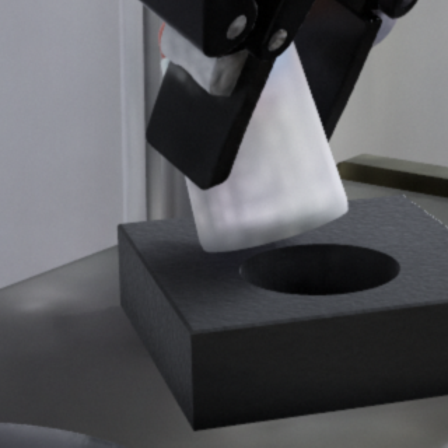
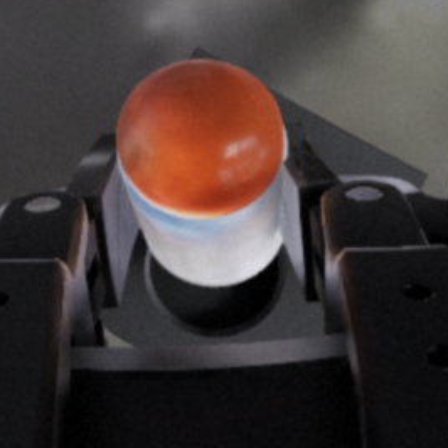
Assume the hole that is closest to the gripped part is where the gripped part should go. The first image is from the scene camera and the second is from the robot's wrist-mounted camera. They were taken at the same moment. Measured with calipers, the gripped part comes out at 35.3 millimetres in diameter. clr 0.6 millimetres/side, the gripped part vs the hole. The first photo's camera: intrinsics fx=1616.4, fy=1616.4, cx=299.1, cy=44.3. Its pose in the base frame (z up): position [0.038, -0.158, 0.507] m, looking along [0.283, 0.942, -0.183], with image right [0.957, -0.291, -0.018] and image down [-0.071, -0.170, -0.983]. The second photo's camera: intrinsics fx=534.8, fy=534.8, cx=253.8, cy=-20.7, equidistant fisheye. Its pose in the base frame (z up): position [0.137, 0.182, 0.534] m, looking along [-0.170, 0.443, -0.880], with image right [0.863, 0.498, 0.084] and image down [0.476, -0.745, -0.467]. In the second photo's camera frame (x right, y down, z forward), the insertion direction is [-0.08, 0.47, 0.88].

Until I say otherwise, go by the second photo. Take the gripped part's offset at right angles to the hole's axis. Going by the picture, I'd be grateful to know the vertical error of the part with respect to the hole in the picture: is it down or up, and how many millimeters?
Up, 13 mm

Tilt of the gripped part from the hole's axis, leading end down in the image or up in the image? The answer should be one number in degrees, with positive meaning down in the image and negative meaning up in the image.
16

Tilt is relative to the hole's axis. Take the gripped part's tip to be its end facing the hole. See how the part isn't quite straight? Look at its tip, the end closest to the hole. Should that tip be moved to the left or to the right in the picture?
Left

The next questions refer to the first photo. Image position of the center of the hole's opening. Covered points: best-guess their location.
(319, 268)

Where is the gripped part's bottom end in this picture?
(276, 230)

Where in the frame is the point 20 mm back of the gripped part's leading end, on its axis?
(253, 147)

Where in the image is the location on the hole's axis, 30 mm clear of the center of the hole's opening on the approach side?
(317, 139)

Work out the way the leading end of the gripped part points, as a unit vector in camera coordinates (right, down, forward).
[0.27, 0.96, 0.04]

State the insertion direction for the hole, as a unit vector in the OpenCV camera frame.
[0.02, 0.98, 0.18]

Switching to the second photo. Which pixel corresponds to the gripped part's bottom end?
(214, 220)

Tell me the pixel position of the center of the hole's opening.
(215, 270)

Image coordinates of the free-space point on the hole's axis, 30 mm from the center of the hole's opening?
(217, 278)

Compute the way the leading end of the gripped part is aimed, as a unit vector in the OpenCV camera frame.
[-0.01, 0.69, 0.72]

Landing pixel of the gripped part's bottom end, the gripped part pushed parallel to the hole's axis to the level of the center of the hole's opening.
(214, 221)

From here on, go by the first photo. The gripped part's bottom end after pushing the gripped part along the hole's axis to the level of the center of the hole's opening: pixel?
(276, 257)
